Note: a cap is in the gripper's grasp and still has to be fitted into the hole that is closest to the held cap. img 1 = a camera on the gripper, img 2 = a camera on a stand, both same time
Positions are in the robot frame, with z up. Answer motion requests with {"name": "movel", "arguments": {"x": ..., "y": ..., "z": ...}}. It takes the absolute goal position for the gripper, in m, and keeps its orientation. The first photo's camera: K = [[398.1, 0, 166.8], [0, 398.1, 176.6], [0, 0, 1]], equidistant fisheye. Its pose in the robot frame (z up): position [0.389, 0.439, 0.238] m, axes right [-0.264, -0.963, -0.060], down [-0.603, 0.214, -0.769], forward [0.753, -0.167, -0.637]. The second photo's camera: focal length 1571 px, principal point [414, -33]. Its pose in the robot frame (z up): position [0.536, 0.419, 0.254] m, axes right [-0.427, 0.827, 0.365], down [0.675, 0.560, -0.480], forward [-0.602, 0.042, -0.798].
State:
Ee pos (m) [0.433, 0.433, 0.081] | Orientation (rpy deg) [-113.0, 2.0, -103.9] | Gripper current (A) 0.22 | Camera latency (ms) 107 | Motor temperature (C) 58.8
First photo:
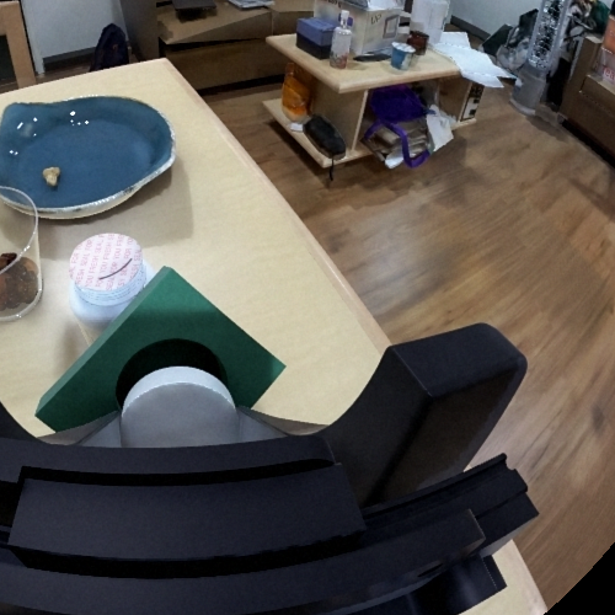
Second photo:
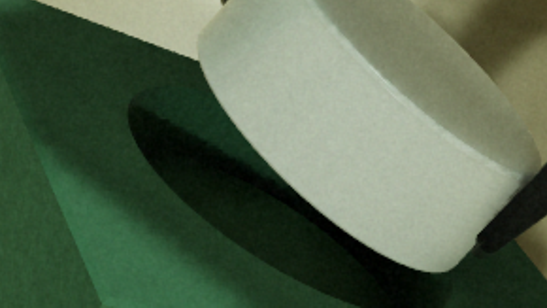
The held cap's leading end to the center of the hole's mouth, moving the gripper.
{"name": "movel", "arguments": {"x": 0.443, "y": 0.432, "z": 0.083}}
